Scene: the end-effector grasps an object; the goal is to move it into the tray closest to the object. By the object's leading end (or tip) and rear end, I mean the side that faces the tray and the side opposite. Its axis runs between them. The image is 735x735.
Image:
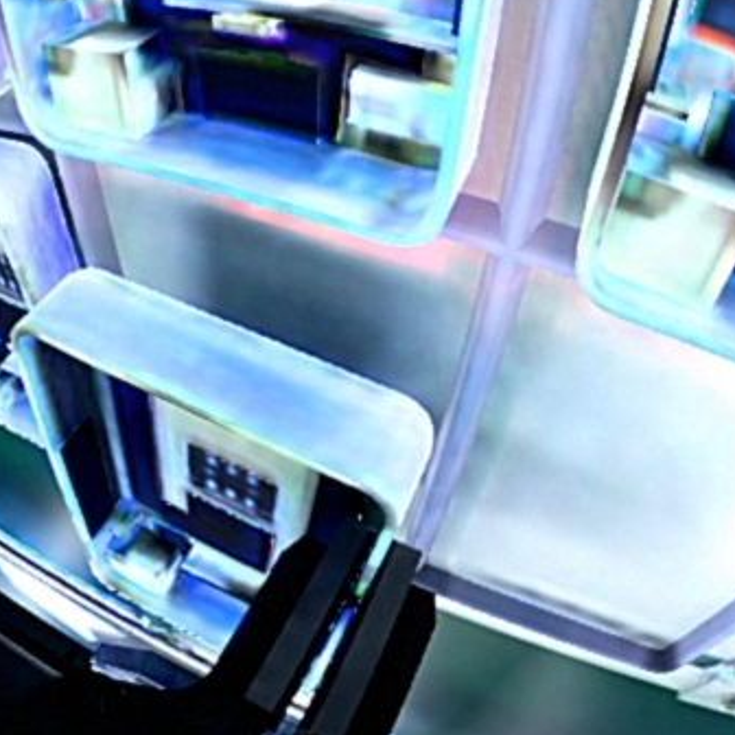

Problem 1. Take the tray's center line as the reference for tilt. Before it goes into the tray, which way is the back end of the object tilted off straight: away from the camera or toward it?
The back end is tilted 4° toward the camera.
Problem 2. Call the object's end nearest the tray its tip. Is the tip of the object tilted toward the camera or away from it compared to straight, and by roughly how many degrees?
Away from the camera, 4°
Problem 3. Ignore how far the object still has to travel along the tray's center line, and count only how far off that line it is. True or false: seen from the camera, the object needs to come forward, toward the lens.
True
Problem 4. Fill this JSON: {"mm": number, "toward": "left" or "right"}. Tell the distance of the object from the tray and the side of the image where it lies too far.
{"mm": 4.8, "toward": "right"}
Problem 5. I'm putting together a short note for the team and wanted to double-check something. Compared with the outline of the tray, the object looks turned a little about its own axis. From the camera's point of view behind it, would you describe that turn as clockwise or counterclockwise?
Clockwise
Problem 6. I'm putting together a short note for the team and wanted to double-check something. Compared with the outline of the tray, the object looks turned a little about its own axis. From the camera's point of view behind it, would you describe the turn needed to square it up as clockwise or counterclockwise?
Counterclockwise
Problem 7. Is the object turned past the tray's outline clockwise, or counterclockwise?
clockwise
